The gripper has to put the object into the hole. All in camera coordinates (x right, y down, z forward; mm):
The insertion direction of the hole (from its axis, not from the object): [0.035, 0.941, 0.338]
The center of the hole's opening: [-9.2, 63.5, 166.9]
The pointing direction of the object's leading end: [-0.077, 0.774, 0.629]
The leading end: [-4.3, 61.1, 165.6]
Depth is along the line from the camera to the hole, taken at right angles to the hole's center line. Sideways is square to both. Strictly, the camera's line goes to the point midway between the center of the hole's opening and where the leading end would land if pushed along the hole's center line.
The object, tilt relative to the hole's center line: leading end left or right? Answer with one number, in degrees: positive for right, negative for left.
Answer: -5
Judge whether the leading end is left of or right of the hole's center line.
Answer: Right
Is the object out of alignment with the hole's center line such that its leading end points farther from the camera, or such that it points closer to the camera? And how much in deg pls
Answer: Farther, 20°
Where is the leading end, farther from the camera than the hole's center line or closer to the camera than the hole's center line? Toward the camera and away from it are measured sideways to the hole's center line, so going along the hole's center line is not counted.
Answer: Closer
